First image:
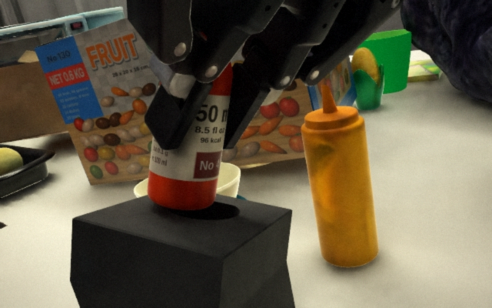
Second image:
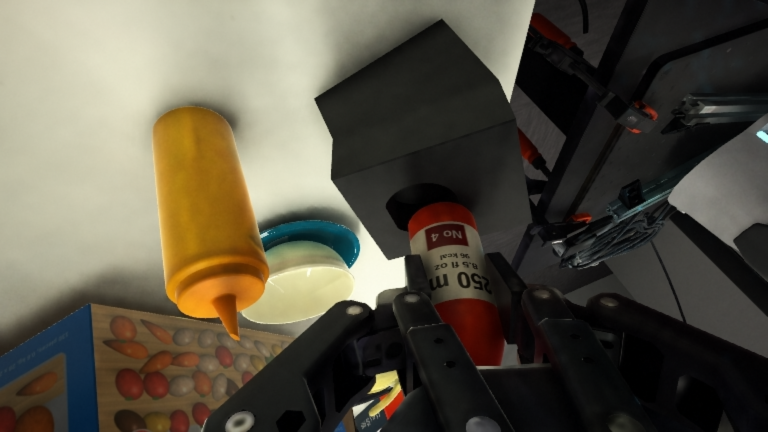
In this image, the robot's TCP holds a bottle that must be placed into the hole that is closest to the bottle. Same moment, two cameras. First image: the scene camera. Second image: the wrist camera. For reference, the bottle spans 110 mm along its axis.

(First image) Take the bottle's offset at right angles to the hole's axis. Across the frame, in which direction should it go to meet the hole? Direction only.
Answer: right

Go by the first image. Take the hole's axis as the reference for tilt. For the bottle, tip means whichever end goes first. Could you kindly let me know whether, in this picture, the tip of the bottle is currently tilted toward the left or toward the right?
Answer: The tip is tilted toward the left.

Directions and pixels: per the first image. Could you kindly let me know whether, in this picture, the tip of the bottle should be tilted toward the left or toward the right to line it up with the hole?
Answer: The tip should be tilted toward the right.

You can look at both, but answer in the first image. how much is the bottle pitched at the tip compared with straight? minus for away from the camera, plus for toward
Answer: -2°
